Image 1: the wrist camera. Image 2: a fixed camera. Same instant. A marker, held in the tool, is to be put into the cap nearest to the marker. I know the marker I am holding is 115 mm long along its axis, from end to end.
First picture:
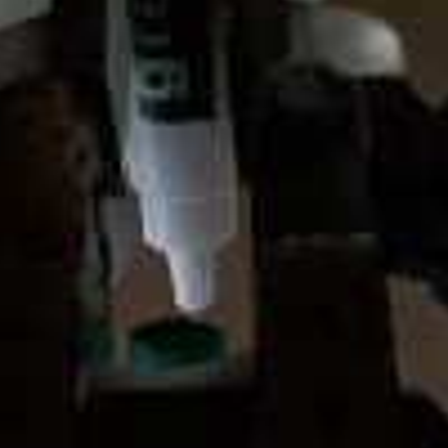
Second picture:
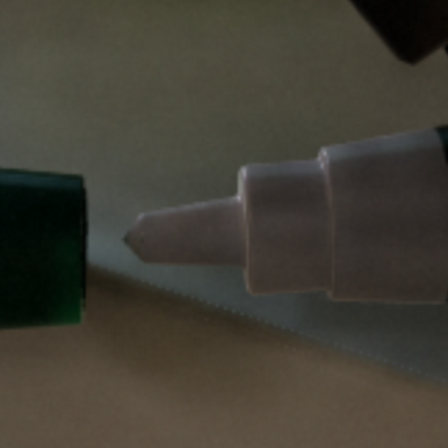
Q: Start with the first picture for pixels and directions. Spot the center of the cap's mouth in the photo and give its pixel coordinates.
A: (176, 334)

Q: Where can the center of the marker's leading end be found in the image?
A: (195, 315)

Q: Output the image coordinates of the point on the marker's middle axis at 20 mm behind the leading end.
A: (187, 183)

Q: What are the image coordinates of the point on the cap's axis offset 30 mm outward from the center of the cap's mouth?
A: (179, 133)

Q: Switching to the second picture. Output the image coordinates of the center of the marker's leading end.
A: (122, 240)

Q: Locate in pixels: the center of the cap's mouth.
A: (84, 250)

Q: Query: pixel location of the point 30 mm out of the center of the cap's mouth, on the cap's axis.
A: (383, 254)

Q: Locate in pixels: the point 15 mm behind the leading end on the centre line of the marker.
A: (273, 228)

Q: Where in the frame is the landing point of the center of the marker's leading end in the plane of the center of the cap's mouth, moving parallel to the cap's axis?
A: (82, 239)

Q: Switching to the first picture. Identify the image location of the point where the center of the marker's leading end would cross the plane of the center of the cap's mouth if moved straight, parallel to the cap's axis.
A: (194, 340)

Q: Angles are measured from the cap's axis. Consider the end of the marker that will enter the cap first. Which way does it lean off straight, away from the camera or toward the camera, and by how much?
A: Away from the camera, 4°

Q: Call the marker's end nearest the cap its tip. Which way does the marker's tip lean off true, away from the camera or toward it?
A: Away

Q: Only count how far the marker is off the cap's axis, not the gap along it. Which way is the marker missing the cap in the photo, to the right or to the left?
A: It's missing it to the right.

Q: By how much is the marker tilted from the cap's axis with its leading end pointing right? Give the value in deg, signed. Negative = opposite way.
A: 4

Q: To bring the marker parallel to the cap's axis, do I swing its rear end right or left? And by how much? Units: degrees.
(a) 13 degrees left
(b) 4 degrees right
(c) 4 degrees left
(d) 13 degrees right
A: b

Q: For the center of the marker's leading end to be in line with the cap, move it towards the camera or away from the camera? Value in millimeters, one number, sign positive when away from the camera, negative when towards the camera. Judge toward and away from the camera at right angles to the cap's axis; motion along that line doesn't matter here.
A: 2.6

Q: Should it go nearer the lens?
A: No

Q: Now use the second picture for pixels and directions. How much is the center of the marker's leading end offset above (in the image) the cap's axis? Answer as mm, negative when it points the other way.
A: 1.1

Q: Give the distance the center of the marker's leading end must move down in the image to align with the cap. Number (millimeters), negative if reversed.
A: 1.1
